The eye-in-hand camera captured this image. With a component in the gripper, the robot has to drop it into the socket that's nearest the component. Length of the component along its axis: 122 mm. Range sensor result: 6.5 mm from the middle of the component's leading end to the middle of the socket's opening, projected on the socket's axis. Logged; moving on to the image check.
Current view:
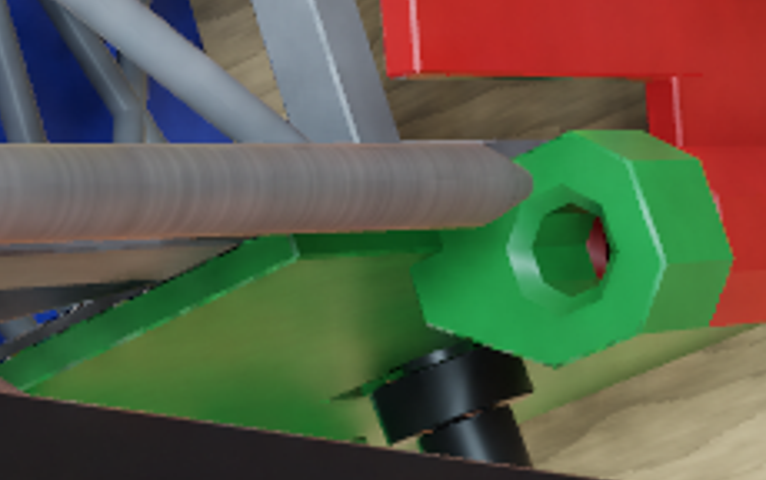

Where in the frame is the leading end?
[522, 184]
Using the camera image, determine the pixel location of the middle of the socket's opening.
[561, 250]
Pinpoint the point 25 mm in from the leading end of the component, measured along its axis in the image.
[304, 188]
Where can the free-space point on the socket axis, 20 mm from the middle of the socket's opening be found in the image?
[400, 260]
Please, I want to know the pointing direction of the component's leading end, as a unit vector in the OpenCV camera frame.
[0.68, 0.01, 0.73]
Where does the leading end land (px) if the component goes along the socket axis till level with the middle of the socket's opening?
[572, 182]
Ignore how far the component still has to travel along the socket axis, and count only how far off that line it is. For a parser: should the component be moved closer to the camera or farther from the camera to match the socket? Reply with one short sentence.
It should be moved farther from the camera.
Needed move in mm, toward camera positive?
-1.3 mm
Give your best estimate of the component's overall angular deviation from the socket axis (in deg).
1°
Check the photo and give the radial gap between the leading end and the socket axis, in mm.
5.2 mm
